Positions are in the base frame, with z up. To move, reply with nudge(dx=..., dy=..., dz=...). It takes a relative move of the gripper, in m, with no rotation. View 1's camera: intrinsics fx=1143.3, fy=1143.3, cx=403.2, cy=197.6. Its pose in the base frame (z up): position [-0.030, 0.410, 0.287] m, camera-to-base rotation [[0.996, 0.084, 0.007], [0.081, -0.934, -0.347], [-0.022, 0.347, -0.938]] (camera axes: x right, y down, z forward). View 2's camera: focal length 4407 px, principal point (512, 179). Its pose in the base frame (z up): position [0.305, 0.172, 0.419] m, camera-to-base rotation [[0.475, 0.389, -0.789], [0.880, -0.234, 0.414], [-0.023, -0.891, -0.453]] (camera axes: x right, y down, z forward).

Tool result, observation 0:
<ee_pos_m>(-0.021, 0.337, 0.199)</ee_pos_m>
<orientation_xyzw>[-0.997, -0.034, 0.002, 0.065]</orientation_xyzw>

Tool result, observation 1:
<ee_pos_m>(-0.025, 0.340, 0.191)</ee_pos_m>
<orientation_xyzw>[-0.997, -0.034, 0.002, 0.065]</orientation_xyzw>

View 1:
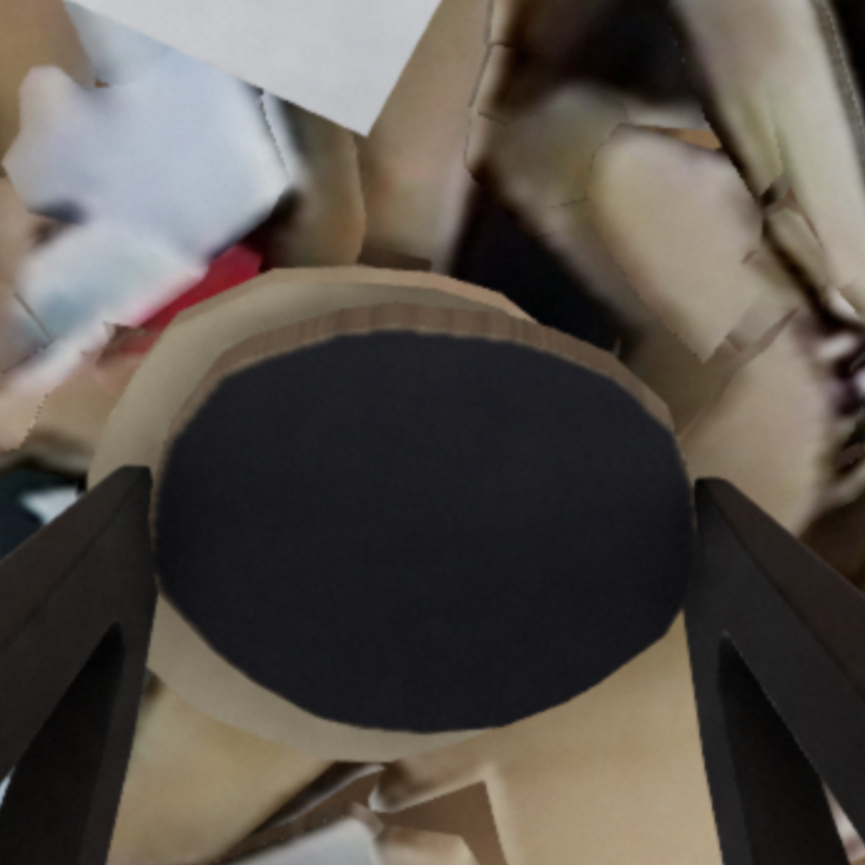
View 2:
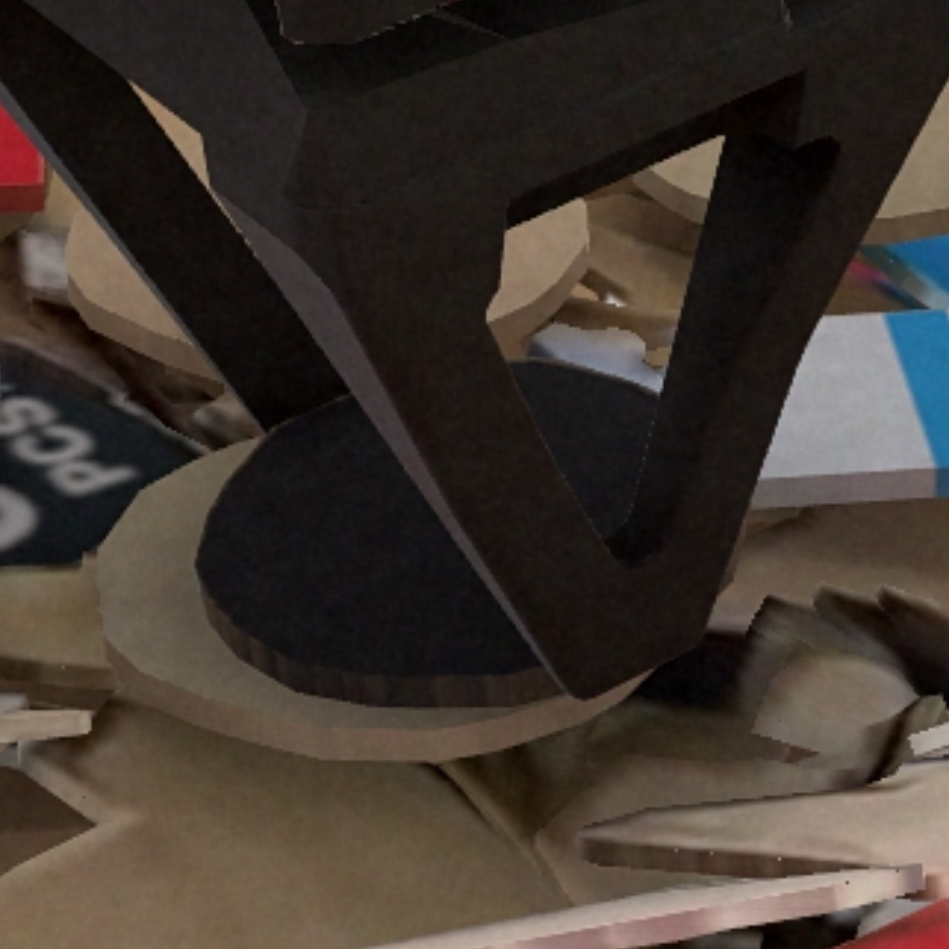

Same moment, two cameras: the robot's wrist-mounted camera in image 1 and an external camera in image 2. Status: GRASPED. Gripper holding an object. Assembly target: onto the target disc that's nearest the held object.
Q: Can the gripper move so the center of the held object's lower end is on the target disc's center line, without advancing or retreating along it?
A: nudge(dx=-0.006, dy=-0.005, dz=0.000)

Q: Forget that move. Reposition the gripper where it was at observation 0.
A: nudge(dx=0.004, dy=-0.003, dz=0.008)

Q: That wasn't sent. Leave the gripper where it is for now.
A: nudge(dx=0.000, dy=0.000, dz=0.000)
